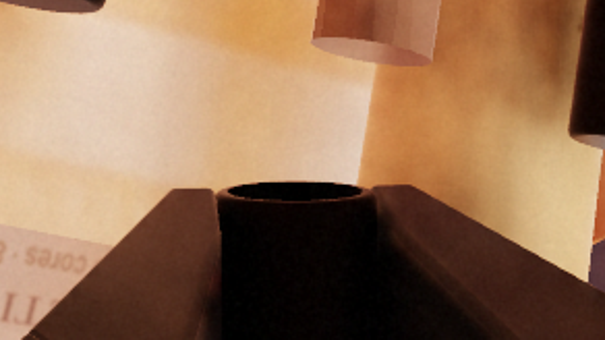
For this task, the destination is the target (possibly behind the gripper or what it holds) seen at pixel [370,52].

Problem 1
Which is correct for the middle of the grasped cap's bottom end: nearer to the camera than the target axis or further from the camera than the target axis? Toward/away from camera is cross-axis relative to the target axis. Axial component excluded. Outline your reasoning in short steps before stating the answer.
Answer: Leading end at [295, 190], target at [370, 52]
Gap along the axis ≈ 13.2 mm
Pushed straight on, it lands at [319, 48]
Its miss has a component of 4.4 px further from the camera
Scale that way ≈ 1.86 px/mm
Offset = 4.4 / 1.86 = 2.4 mm
Answer: further
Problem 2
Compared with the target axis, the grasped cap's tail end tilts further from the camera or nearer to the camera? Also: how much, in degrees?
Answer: 11° further
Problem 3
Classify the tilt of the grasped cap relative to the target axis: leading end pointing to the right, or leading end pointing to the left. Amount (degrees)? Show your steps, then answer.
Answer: Leading end at [295, 190]
10 mm back along its center line: [296, 303]
If it were straight, that would be at [275, 303]
The difference has a component of 20.6 px to the right
At about 11.31 px/mm, that's 20.6 / 11.31 = 1.8 mm
Its tail end leans asin(1.8 / 10) = 10° that way, so its leading end points to the left
Answer: 10° left
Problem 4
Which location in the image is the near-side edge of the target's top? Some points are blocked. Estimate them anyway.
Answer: [373, 41]
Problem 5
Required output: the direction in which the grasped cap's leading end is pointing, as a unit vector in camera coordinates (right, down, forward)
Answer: [-0.01, -1.00, 0.05]
